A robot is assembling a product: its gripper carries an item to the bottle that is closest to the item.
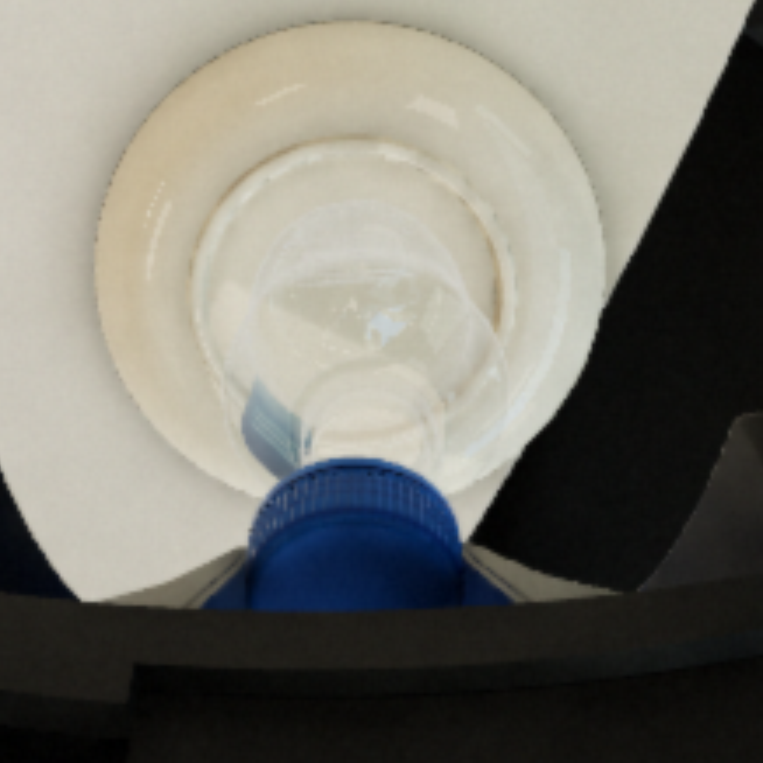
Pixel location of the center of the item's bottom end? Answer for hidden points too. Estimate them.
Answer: (354, 543)
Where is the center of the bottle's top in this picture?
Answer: (372, 464)
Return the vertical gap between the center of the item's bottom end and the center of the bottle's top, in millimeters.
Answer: 35 mm
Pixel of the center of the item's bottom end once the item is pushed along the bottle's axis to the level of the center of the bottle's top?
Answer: (350, 460)
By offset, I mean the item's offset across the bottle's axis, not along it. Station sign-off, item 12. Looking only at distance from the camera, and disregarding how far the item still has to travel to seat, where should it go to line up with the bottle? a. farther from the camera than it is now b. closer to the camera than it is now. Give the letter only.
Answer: a
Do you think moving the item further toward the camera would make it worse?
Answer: Yes
